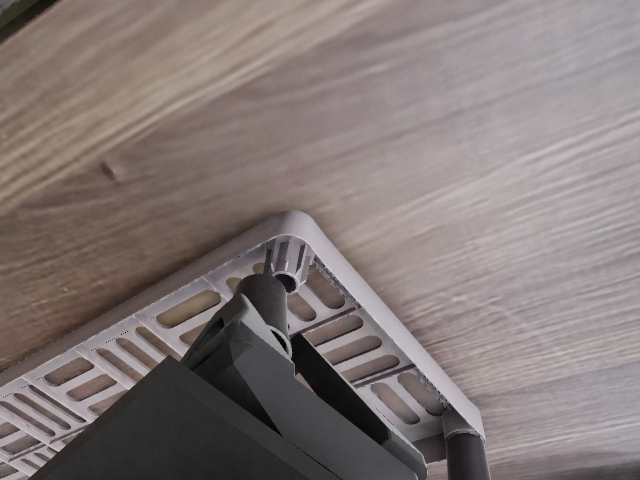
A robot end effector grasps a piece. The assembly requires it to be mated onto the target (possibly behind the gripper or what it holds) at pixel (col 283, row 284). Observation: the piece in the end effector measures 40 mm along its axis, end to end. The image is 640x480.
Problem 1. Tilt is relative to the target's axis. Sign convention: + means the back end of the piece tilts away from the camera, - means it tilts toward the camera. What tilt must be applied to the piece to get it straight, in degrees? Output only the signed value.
+12.4

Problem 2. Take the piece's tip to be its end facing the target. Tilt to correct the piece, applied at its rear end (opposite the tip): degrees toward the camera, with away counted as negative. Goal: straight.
-12.4°

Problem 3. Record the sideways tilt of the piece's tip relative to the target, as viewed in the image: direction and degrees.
Left, 5.1°

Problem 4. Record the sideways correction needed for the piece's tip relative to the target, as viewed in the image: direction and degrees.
Right, 5.1°

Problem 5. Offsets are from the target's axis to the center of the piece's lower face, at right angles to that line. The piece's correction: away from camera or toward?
Toward the camera.

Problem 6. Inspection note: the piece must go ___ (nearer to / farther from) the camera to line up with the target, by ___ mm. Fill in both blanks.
Nearer to, 4.2 mm

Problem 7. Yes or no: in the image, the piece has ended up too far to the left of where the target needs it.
Yes

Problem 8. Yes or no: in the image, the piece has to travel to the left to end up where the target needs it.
No
